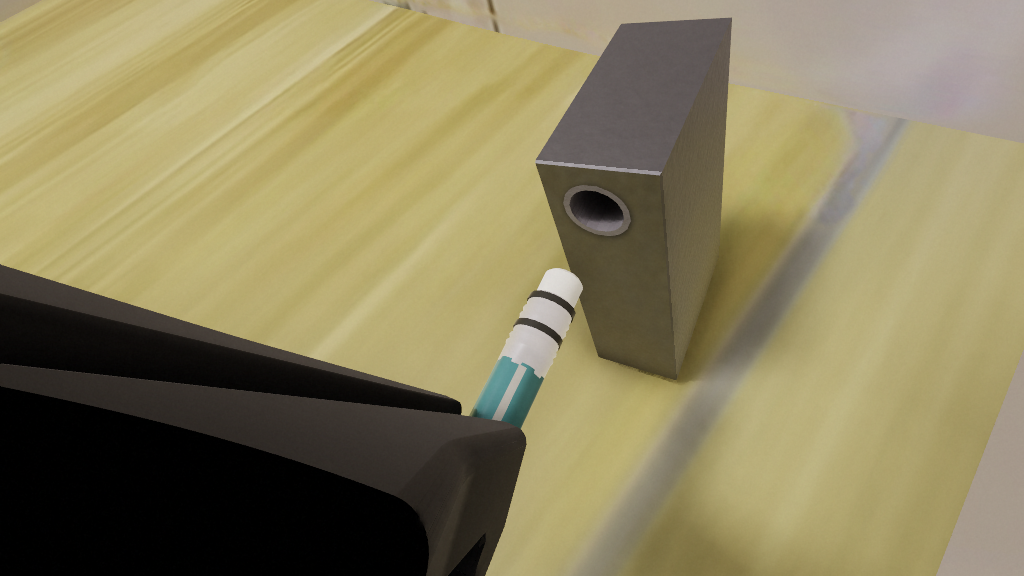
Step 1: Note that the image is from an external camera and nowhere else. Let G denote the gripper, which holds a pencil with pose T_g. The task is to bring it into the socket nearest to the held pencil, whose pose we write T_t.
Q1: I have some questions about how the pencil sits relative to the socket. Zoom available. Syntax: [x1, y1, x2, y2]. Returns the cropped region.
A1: [430, 70, 780, 420]
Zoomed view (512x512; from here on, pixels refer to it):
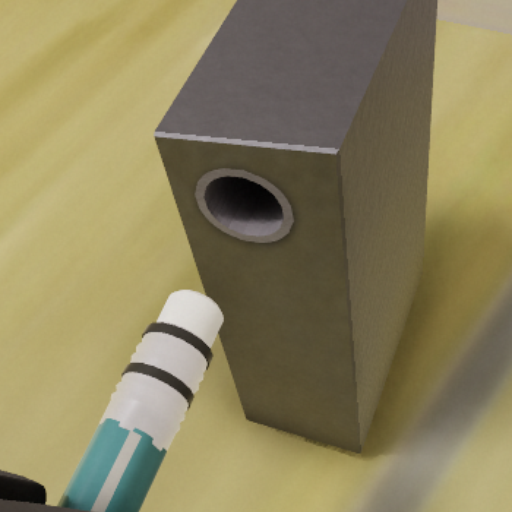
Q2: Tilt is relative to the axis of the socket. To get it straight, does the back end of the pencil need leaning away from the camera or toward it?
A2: Toward the camera
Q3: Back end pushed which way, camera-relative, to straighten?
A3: Toward the camera.
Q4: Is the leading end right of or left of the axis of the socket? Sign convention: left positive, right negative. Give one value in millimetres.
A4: -0.5
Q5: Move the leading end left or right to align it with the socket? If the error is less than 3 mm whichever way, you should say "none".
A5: none
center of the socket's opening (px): [243, 207]
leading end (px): [198, 304]
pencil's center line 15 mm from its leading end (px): [141, 420]
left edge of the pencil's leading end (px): [171, 291]
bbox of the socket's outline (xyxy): [204, 176, 283, 236]
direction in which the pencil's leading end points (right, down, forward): [0.44, -0.81, 0.39]
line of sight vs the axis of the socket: 52 deg
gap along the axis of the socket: 14.9 mm
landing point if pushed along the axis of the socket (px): [246, 209]
